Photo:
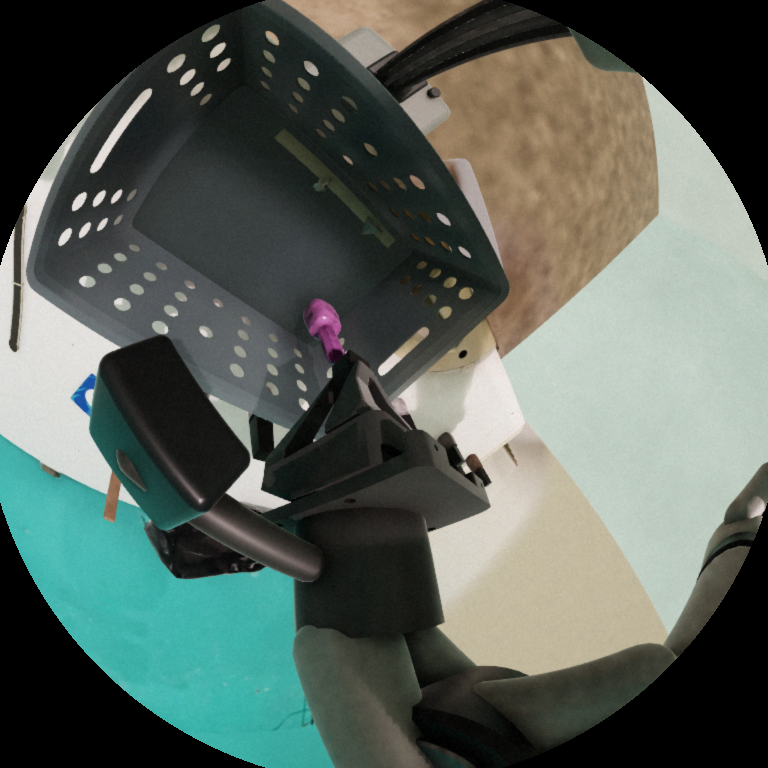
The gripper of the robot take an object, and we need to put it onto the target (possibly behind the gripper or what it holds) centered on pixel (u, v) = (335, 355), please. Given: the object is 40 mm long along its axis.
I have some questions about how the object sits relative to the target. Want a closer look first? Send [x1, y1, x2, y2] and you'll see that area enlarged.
[290, 290, 390, 390]
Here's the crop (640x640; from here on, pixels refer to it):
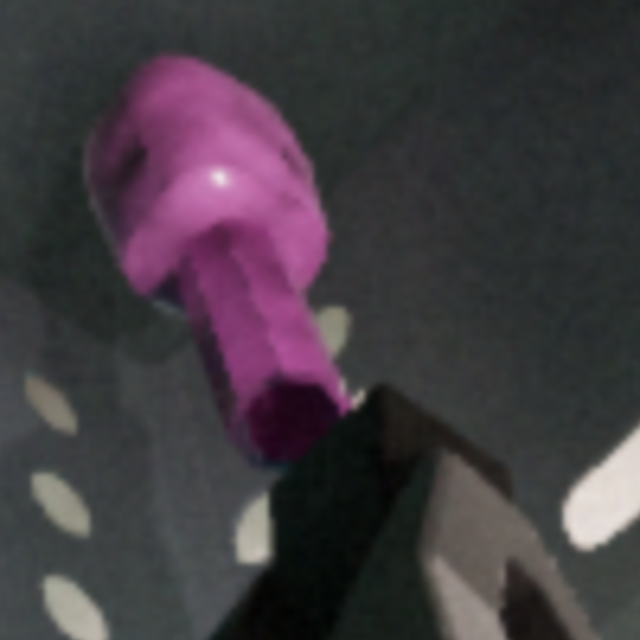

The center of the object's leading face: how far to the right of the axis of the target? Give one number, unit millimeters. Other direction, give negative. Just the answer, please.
7.7

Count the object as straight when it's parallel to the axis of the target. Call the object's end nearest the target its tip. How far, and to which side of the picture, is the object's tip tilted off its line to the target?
13° to the right

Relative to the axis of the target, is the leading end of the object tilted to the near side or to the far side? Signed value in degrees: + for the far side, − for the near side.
4

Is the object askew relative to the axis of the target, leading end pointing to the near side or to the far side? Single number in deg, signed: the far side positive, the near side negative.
4

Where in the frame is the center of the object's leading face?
(390, 484)

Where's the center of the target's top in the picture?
(290, 421)

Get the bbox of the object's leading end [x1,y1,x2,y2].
[263, 378, 517, 581]

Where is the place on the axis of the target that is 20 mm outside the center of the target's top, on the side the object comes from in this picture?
(330, 524)

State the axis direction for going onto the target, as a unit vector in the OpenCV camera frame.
[-0.35, -0.63, 0.69]

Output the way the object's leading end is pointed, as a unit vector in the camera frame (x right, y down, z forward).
[-0.11, -0.66, 0.75]

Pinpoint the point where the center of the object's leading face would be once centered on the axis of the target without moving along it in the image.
(330, 525)

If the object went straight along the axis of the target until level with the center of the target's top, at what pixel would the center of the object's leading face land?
(345, 383)
